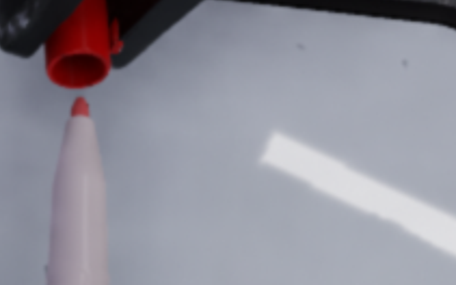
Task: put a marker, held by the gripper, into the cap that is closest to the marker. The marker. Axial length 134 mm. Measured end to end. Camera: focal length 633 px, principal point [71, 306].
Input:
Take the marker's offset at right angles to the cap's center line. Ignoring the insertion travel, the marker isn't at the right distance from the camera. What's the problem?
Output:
It's too close to the camera.
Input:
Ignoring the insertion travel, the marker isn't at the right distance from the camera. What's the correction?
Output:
Move it farther from the camera.
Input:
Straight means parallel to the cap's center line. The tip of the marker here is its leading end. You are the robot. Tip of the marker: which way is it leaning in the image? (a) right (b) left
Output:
a
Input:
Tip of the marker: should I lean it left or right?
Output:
Left.
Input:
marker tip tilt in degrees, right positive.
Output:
5
